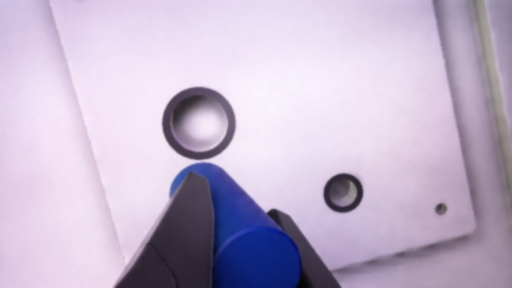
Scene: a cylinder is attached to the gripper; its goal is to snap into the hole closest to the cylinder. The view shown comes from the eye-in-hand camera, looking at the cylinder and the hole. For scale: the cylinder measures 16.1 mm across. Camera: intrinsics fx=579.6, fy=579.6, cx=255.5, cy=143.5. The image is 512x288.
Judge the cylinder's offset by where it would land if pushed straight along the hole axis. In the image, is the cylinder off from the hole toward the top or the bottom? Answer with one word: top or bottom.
bottom
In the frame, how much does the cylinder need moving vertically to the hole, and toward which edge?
14.1 mm, toward the top edge
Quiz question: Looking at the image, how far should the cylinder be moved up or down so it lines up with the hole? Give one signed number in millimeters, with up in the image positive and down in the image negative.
+14.1 mm
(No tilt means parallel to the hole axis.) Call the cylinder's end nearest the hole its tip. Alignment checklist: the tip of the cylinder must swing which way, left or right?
right
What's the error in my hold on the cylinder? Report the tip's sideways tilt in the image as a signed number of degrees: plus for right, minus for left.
-12°
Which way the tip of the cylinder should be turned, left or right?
It should be turned to the right.
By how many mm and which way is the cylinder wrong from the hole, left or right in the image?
1.3 mm right
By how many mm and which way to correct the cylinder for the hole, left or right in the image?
1.3 mm left
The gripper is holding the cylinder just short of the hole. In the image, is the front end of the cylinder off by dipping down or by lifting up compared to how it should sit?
up
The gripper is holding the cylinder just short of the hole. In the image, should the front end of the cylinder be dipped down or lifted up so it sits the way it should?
down
